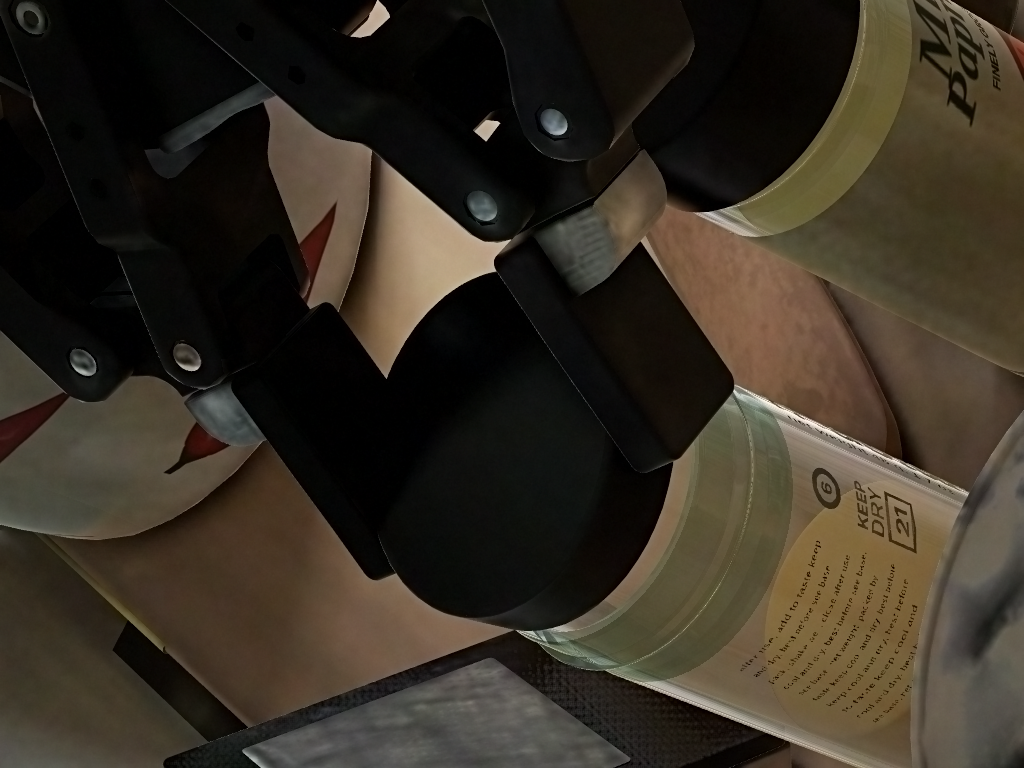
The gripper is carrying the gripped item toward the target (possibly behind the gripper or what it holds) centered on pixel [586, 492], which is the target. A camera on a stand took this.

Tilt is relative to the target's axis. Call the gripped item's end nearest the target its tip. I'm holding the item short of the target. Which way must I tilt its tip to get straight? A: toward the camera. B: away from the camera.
A

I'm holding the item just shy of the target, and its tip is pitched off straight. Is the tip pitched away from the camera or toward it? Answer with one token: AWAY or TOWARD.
AWAY

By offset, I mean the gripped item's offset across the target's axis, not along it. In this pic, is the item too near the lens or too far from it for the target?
Too far

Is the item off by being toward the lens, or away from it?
Away from the lens, 2.0 mm.

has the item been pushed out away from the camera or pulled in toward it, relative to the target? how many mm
pushed out away from the camera, 2.0 mm

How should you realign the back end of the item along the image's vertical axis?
Tilt it up

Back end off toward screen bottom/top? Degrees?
Toward screen bottom, 7.3°

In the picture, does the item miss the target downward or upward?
It misses upward in the picture.
